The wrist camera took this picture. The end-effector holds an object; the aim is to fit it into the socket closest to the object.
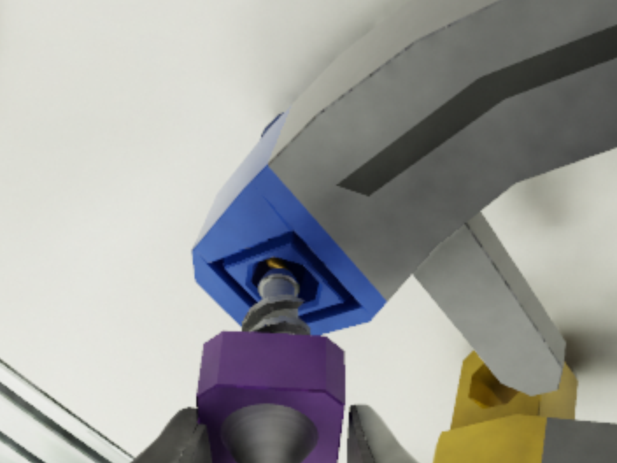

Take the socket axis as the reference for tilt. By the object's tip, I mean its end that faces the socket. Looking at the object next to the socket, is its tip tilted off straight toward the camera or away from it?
Its tip is tilted off away from the camera.

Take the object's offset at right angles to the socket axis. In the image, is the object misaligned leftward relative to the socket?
Yes

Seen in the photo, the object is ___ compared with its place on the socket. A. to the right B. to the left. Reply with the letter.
B

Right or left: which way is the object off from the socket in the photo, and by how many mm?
Left, 1.1 mm

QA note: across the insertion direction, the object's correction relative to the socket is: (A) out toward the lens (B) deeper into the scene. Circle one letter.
B

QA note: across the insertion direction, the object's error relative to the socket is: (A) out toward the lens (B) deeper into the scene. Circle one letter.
A

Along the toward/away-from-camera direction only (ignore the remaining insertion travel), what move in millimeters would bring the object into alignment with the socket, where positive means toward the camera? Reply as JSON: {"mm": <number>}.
{"mm": -3.8}

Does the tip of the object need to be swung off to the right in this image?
Yes.

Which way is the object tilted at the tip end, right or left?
Left
